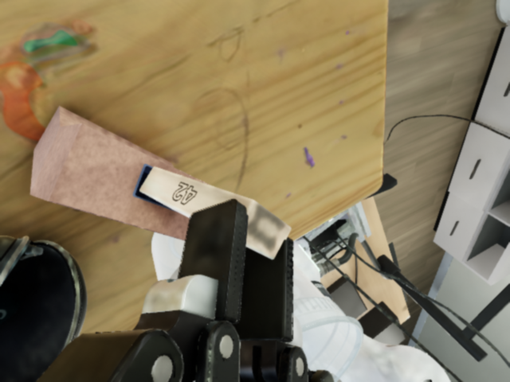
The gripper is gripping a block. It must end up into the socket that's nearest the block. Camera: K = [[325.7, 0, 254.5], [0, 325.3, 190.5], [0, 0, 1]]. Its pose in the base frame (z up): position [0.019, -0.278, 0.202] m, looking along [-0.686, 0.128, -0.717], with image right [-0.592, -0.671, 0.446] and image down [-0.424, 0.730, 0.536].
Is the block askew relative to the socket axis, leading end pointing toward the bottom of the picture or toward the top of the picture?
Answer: Up
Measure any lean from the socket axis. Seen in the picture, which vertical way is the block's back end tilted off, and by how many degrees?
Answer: Down, 7°
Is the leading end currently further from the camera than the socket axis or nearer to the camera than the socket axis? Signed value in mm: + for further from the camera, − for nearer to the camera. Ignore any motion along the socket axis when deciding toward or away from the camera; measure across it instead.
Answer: 0
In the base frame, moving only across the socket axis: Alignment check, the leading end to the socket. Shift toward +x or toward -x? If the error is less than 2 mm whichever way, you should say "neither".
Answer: neither
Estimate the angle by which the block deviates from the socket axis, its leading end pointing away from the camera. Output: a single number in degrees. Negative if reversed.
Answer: 3
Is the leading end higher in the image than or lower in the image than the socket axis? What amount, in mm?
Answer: 0 mm
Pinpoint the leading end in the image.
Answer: (165, 189)
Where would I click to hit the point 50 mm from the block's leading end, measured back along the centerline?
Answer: (223, 214)
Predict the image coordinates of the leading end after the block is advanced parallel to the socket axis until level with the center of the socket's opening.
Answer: (163, 189)
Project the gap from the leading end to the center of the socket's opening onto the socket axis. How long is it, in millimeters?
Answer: 2 mm
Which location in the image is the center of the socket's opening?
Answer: (162, 189)
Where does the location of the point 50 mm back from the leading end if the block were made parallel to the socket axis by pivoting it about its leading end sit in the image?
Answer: (231, 199)
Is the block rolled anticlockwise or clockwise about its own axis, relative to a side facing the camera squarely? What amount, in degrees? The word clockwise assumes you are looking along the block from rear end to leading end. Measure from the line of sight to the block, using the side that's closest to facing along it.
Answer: Clockwise, 7°
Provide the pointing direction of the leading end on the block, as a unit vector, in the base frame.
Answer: [-0.01, 0.39, -0.92]
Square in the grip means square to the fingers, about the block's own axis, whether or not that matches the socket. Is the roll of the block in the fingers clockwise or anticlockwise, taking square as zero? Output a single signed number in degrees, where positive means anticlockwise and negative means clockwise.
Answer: 1
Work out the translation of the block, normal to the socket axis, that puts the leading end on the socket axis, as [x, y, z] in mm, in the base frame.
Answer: [0.2, 0.1, 0.0]
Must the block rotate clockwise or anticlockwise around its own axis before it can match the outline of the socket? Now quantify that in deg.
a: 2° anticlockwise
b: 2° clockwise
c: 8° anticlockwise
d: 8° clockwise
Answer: c
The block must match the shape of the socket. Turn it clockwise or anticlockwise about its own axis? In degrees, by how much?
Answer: Anticlockwise, 8°
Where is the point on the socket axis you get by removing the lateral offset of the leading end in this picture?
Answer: (165, 189)
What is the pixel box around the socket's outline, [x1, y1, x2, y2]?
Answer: [134, 165, 187, 211]
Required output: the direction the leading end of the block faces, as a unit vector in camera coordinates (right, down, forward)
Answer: [-0.67, -0.20, 0.72]
